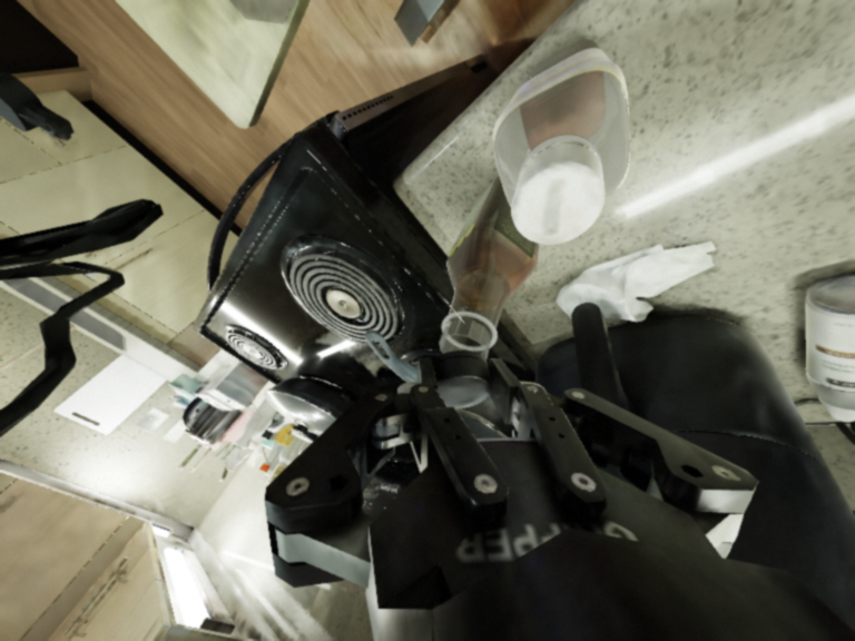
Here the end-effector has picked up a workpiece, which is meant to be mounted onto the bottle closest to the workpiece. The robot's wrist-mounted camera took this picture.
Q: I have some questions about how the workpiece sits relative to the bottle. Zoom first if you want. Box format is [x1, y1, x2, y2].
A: [410, 280, 530, 400]
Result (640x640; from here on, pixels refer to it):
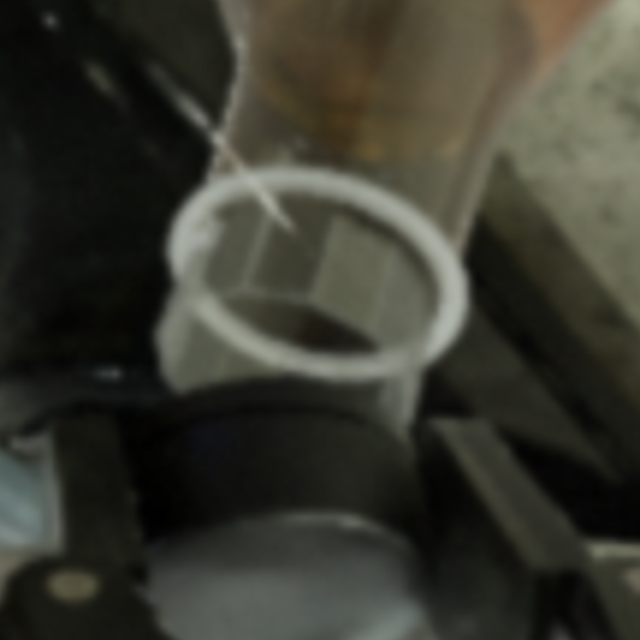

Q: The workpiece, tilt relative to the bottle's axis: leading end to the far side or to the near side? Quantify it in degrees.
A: Far side, 6°

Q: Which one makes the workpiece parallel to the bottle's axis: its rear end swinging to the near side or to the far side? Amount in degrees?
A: Far side, 6°
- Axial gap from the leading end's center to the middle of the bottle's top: 13 mm
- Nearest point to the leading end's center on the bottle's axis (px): (255, 464)

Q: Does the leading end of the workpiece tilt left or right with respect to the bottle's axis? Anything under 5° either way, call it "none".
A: Left

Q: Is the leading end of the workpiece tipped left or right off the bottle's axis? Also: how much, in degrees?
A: Left, 21°
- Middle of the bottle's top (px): (282, 377)
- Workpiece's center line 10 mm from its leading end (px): (262, 547)

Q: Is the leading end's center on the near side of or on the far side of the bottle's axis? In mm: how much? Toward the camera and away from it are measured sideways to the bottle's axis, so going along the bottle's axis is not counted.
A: Far side, 2 mm

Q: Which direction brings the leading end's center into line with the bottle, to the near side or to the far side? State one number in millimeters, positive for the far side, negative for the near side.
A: -2
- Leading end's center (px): (251, 475)
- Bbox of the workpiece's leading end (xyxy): [91, 372, 411, 563]
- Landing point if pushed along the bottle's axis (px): (277, 388)
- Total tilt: 22°
